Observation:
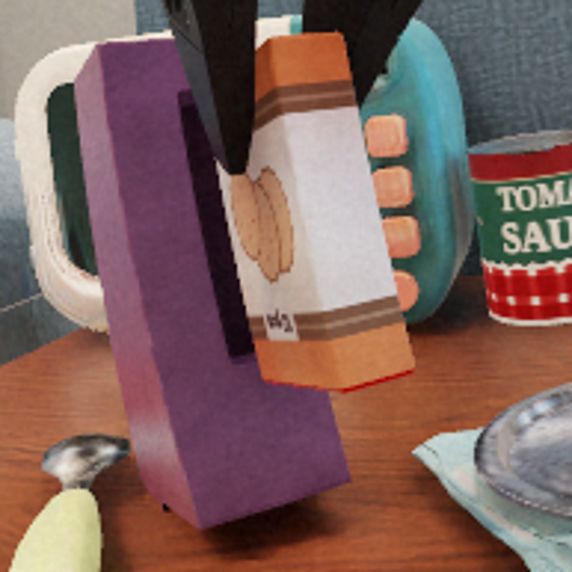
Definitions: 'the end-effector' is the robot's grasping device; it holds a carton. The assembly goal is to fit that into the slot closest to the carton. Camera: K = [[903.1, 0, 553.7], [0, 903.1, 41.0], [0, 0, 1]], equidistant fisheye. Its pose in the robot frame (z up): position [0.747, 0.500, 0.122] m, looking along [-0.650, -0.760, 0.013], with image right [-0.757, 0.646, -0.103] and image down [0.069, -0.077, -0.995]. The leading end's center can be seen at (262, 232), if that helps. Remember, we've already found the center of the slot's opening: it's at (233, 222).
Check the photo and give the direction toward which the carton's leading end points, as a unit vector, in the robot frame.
[-0.02, -0.98, -0.21]
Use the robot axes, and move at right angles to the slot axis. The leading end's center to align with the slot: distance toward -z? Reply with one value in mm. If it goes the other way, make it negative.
-4
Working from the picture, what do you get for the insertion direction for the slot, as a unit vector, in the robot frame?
[0.00, -0.98, -0.20]
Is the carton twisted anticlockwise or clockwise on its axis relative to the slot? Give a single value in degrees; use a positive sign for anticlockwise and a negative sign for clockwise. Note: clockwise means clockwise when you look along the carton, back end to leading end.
-1
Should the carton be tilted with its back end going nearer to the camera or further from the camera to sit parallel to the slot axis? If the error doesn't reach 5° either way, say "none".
none
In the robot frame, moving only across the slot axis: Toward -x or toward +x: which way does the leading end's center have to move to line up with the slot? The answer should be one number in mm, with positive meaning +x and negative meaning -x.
0
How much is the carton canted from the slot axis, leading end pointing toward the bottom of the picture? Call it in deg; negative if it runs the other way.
1
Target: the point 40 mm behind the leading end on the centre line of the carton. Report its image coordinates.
(323, 212)
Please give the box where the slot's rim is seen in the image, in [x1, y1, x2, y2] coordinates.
[176, 84, 296, 366]
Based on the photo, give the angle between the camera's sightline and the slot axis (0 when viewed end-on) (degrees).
19°
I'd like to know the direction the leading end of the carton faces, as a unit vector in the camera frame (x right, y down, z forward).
[-0.59, 0.29, 0.75]
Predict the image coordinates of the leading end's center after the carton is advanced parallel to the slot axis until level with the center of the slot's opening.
(238, 239)
